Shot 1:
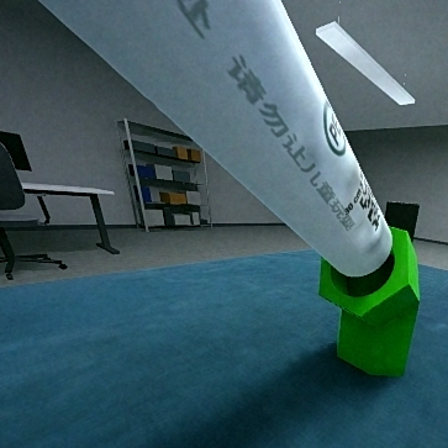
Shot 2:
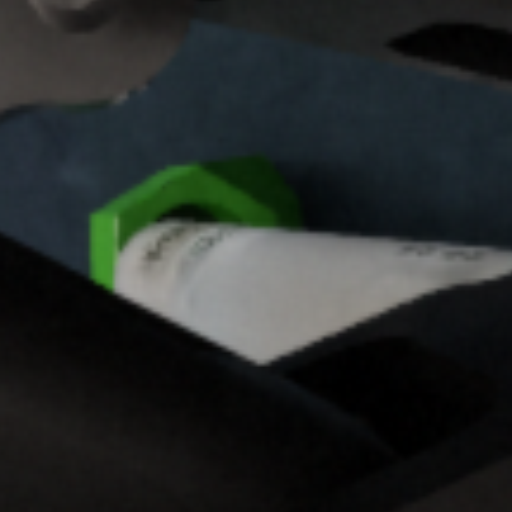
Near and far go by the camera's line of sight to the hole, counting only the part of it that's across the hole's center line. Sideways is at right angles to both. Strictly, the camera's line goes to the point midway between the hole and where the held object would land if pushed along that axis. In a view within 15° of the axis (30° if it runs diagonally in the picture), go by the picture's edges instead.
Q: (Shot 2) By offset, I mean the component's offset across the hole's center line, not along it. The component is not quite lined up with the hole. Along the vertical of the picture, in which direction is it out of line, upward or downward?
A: Downward

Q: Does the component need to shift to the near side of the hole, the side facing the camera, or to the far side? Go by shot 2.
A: far

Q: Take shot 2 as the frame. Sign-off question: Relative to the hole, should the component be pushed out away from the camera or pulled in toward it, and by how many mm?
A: Out away from the camera, 8 mm
